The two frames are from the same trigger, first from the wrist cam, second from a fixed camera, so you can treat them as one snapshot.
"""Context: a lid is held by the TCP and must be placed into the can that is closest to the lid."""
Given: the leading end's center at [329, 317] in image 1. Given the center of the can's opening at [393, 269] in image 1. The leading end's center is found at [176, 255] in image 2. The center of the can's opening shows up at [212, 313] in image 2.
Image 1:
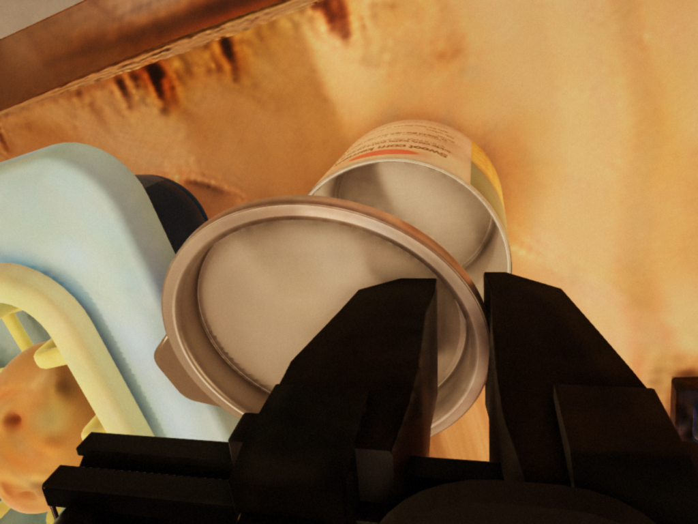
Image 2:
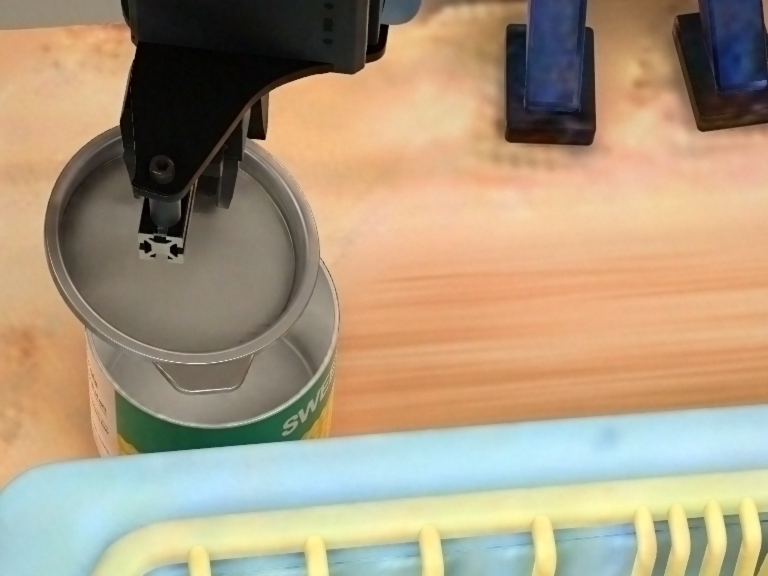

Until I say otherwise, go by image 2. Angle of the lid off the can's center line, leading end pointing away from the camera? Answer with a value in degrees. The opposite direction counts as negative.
+1
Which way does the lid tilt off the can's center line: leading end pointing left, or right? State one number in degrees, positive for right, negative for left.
-11
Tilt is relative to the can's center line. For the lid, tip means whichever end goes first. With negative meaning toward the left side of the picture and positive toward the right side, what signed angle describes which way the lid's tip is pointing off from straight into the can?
-11°
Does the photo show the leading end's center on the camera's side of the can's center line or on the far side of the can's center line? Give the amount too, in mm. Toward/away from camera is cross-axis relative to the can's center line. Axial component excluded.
6.2 mm to the camera's side
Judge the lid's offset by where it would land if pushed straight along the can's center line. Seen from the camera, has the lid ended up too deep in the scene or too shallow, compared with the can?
Too shallow
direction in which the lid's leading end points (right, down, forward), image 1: [0.18, -0.57, 0.80]
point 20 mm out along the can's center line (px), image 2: [212, 272]
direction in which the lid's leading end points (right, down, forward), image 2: [-0.25, 0.45, 0.86]
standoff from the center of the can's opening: 38.7 mm
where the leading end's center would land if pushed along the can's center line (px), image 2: [177, 336]
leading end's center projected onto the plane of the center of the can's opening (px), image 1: [364, 244]
